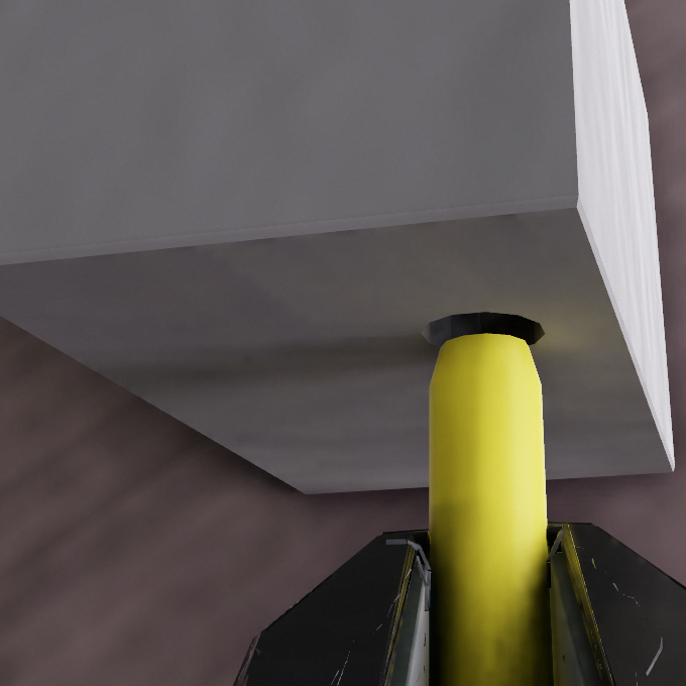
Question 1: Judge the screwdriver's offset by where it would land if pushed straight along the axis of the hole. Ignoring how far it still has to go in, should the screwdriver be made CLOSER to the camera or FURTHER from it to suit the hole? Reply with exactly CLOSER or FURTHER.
CLOSER

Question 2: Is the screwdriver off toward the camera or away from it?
away

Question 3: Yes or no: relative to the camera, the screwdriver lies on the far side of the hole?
Yes
